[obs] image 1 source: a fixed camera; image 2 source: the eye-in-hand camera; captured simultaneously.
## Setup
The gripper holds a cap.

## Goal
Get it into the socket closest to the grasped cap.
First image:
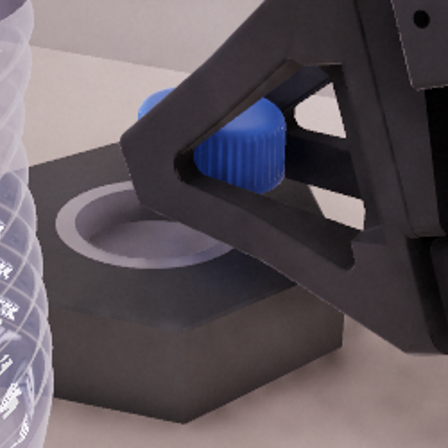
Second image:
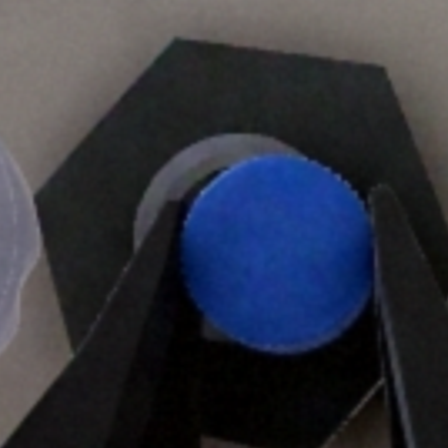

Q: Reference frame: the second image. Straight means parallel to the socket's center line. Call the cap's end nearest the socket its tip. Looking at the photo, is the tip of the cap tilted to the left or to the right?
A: To the left.
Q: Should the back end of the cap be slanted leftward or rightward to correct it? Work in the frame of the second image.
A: It should be slanted leftward.
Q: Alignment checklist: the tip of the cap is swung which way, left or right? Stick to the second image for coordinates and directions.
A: left
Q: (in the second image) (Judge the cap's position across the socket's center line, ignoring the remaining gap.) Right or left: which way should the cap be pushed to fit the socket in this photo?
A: It should be pushed to the left.
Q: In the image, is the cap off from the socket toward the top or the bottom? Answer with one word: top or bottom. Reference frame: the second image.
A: bottom
